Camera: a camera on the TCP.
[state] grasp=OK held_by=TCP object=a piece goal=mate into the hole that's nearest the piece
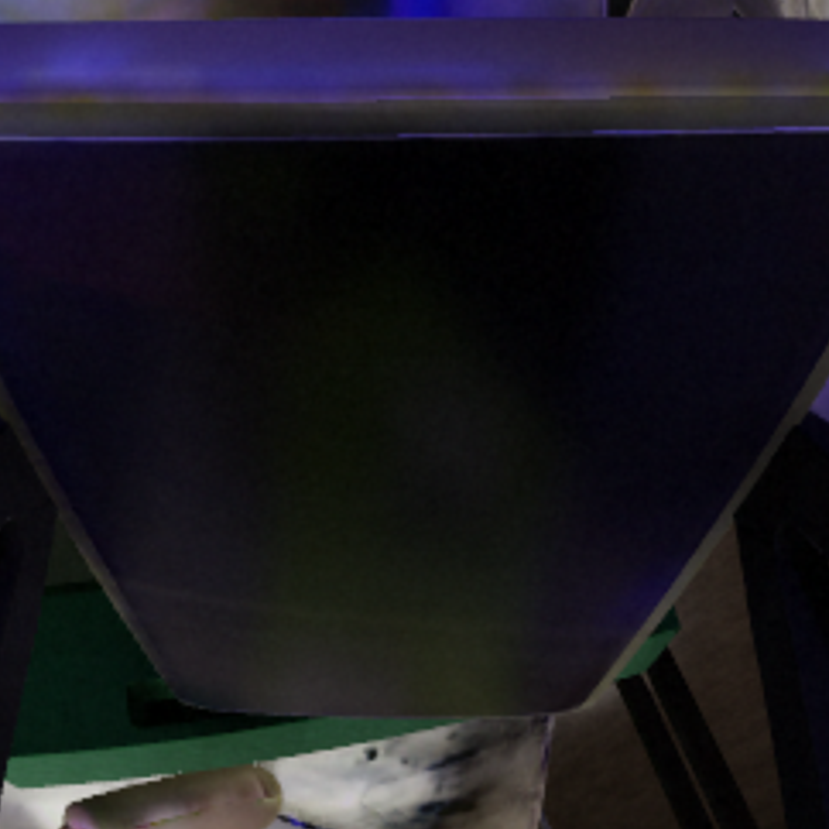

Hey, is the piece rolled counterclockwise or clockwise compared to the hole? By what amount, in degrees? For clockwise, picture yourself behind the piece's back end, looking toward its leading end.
clockwise, 14°

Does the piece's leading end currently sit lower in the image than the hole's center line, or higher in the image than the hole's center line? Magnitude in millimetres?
lower, 5.0 mm

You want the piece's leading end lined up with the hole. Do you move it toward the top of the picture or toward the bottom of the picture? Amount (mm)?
up, 5.0 mm

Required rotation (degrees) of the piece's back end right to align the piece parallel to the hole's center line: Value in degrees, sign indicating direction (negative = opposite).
-1

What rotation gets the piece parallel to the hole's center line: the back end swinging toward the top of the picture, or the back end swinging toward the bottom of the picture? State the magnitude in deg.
down, 1°

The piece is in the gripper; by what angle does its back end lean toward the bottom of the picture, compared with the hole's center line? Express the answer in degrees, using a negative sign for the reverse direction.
-1
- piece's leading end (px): (384, 697)
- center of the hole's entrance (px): (326, 675)
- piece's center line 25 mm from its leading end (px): (387, 664)
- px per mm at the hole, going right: 5.1

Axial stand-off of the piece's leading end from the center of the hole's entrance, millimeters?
Unclear from this far: roughly 0 to 4 mm. A closer look would help.
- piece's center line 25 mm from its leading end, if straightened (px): (385, 665)
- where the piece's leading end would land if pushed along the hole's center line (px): (384, 698)
